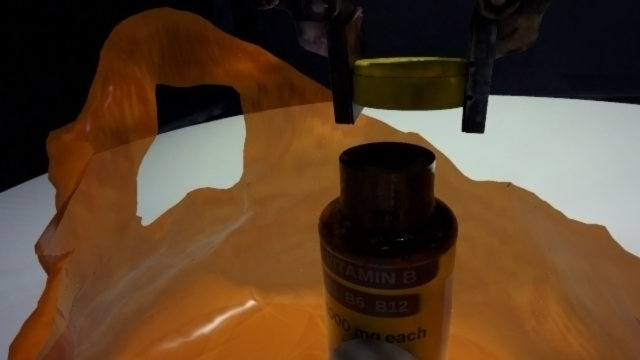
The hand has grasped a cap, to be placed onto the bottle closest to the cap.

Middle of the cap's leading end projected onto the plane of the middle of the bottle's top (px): (408,141)
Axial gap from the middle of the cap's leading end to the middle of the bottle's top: 14.9 mm
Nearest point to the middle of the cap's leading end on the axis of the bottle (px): (386,113)

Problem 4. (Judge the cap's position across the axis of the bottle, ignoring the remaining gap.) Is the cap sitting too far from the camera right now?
Yes

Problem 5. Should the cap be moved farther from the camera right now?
No
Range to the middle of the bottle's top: 14.6 cm
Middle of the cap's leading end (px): (409,102)

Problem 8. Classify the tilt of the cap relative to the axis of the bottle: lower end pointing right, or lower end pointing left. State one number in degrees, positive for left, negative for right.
1
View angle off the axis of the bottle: 70°
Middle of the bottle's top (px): (386,156)
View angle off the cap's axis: 82°
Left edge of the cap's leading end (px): (354,101)
